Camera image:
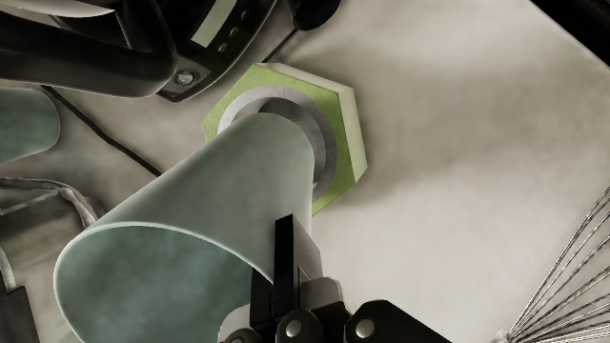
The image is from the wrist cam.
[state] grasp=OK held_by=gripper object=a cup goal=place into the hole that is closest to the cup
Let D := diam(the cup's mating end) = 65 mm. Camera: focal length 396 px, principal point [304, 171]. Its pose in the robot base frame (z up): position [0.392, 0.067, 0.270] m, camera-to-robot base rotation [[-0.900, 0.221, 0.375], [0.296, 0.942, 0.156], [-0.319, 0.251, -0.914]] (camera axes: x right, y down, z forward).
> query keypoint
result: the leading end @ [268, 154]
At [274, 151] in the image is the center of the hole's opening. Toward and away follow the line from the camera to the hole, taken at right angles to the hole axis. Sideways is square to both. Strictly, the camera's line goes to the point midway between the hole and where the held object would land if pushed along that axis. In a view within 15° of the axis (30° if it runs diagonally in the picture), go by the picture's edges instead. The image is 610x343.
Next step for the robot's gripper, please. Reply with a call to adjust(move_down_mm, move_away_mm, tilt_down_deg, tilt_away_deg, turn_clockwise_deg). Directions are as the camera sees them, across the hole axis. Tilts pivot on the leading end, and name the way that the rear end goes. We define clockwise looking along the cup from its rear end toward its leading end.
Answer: adjust(-0.4, 0.0, -17, 1, 0)
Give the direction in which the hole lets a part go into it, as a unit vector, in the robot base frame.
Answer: [0.00, 0.00, -1.00]
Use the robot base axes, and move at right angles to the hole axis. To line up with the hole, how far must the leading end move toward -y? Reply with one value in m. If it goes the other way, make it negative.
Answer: 0.000
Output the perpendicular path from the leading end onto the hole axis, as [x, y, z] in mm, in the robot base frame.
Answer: [0.1, -0.4, 0.0]
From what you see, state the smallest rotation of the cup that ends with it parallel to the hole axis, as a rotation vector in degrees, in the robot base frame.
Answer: [16, 4, 0]
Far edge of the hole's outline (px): [233, 172]
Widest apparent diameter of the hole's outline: 108 px
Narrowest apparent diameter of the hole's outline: 96 px
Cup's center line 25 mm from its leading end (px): [257, 175]
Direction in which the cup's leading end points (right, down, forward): [0.16, -0.49, 0.85]
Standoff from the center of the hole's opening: 0.009 m
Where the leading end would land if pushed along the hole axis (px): [274, 151]
